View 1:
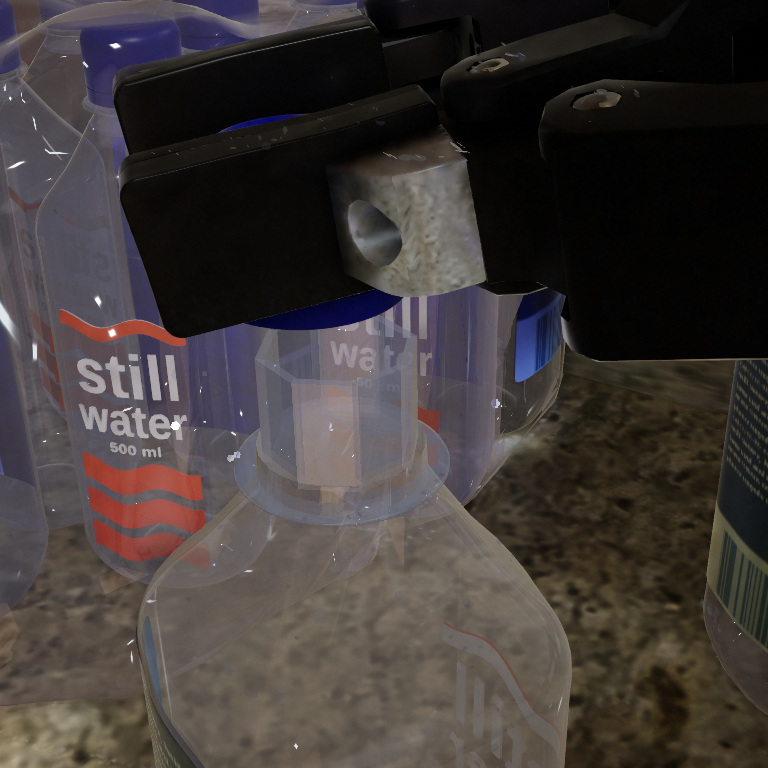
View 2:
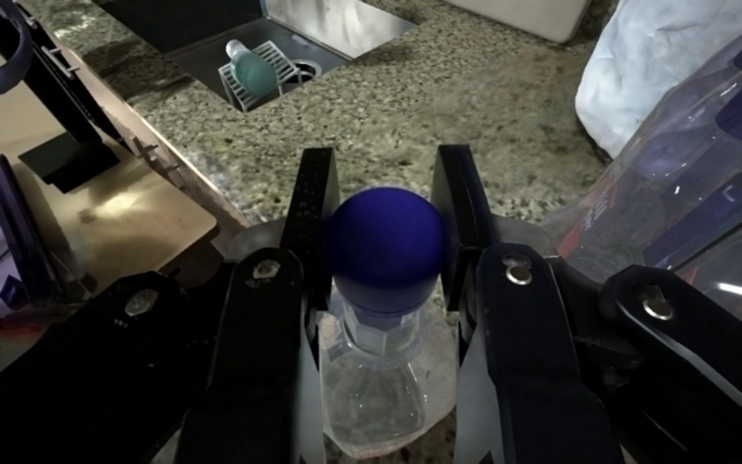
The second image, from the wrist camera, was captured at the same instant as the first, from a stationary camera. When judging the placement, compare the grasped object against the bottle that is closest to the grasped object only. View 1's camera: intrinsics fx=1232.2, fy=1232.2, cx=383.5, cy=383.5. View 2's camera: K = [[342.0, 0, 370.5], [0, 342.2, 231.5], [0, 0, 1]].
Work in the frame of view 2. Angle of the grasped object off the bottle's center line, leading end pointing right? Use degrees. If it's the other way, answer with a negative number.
1
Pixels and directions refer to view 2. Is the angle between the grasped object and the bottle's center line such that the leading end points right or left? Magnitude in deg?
1 degree right
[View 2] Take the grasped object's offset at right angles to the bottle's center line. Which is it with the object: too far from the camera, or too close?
Too far from the camera, 3.8 mm.
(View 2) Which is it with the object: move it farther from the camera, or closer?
Move it closer to the camera, 3.8 mm.
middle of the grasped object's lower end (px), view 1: [307, 282]
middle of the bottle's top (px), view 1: [337, 347]
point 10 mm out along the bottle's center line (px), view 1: [334, 283]
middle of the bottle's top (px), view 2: [382, 297]
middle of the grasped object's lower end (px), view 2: [385, 269]
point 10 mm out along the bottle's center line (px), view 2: [383, 282]
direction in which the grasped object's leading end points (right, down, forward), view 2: [0.01, 0.58, 0.81]
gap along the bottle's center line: 10.4 mm
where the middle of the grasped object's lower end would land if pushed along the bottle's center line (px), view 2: [383, 286]
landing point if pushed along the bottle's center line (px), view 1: [310, 348]
